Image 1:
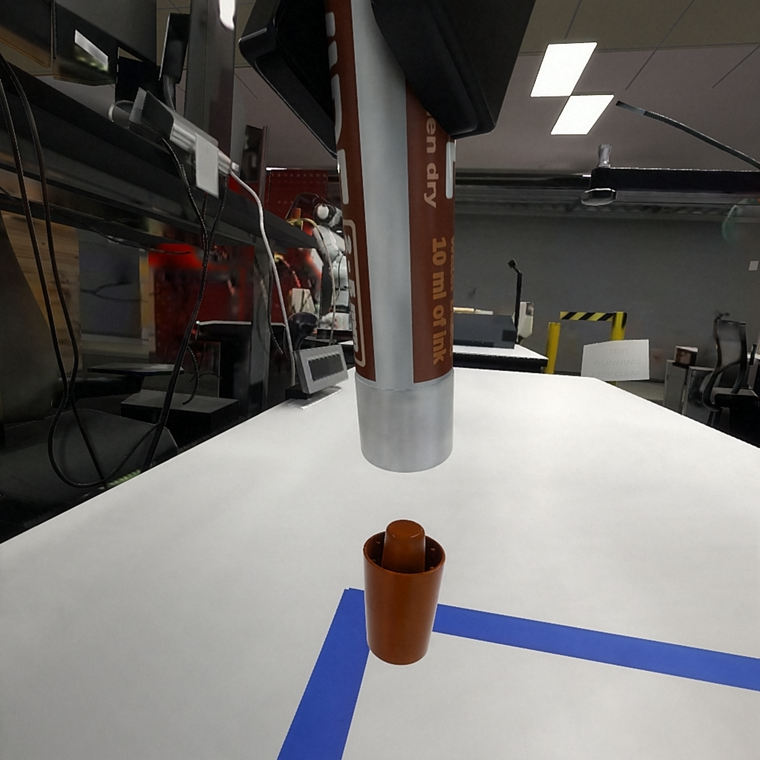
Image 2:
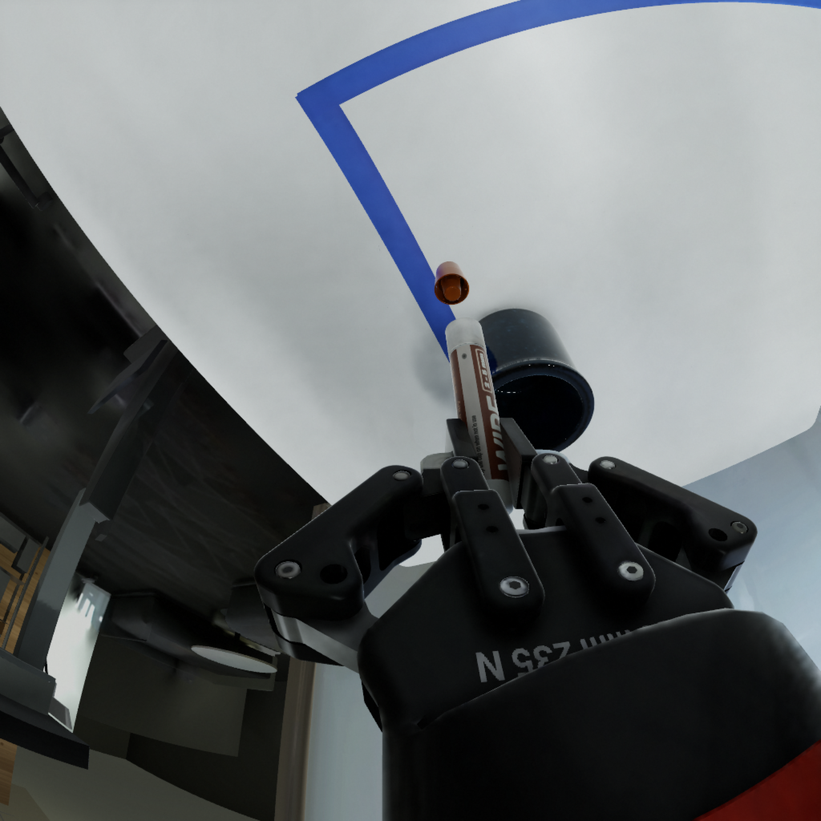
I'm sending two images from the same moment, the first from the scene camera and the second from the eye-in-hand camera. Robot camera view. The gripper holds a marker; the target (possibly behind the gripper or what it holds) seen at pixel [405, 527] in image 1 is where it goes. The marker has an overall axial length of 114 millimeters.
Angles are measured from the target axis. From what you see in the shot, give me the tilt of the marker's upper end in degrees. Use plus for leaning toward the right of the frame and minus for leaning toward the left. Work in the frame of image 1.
-5°

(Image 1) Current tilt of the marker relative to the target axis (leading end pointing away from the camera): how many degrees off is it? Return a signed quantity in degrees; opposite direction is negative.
+15

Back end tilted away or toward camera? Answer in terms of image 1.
toward

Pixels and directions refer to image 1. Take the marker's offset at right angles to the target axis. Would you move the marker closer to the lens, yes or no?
No

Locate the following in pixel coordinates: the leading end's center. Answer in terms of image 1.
(406, 446)

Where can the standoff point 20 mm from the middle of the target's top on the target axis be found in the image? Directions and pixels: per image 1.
(411, 441)

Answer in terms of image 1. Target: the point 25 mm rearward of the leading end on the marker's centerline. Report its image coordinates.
(402, 321)

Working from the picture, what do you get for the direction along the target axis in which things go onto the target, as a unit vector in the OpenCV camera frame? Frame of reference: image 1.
[-0.06, 0.99, 0.15]

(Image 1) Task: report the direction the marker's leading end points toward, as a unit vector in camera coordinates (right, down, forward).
[0.06, 0.92, 0.40]

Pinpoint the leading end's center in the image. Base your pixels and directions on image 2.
(463, 330)

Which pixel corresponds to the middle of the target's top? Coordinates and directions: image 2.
(452, 294)

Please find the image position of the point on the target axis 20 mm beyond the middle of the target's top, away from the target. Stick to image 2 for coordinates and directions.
(455, 312)

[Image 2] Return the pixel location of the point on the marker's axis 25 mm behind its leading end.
(470, 370)

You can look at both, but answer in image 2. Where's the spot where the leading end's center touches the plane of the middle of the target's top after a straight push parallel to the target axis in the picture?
(459, 308)

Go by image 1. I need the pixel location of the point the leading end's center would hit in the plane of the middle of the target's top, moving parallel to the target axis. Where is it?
(399, 549)

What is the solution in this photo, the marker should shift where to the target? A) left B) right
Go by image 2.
A
